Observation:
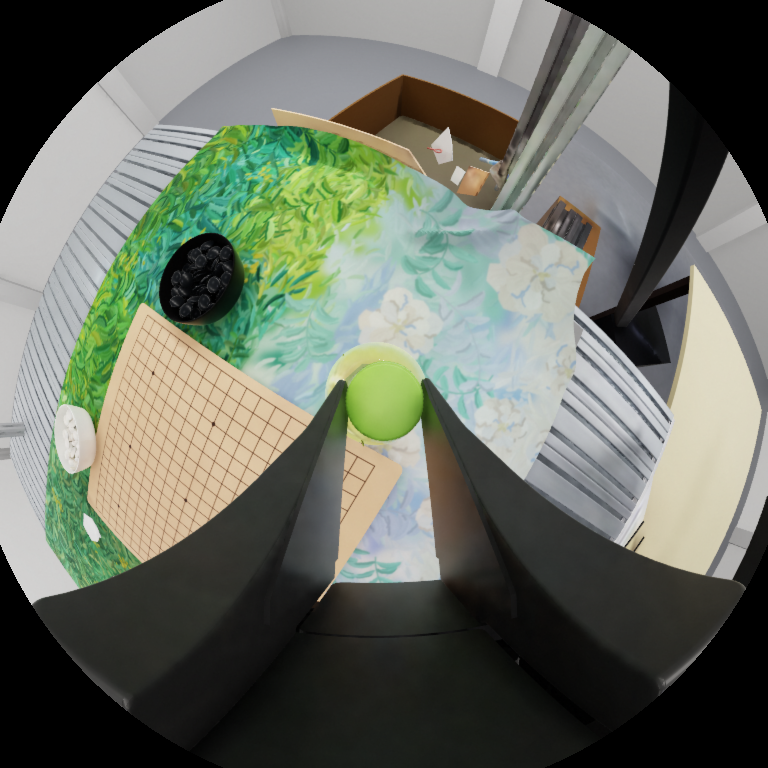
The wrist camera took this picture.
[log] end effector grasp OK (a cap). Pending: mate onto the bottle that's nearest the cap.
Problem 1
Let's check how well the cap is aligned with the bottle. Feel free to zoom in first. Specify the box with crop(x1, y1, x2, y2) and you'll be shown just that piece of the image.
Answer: crop(290, 330, 450, 490)
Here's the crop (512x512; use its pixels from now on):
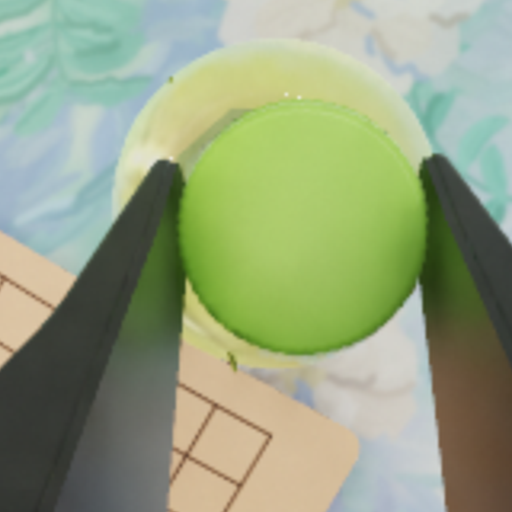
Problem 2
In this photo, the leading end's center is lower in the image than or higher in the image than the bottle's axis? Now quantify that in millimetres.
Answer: 3 mm lower
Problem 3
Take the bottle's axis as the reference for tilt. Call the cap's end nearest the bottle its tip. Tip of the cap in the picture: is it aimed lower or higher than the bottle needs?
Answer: higher
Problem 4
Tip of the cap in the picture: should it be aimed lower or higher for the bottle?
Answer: lower
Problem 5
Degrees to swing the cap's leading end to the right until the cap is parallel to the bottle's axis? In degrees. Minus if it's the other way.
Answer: 0
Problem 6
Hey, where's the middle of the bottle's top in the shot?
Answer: x=263, y=198
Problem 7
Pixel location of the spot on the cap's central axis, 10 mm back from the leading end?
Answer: x=303, y=227
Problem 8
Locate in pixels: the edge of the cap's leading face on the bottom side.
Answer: x=302, y=340
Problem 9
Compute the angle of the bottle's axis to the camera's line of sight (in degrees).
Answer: 3
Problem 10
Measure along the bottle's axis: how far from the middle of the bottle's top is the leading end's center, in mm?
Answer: Hard to tell when looking along the axis: roughly 1 to 15 mm. A look from the side would help.
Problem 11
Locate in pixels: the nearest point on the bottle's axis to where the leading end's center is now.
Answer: x=263, y=198
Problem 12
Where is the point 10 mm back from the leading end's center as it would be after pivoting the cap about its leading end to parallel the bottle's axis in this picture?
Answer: x=302, y=221
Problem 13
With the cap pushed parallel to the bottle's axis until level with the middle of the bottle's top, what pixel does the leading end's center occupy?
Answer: x=302, y=220
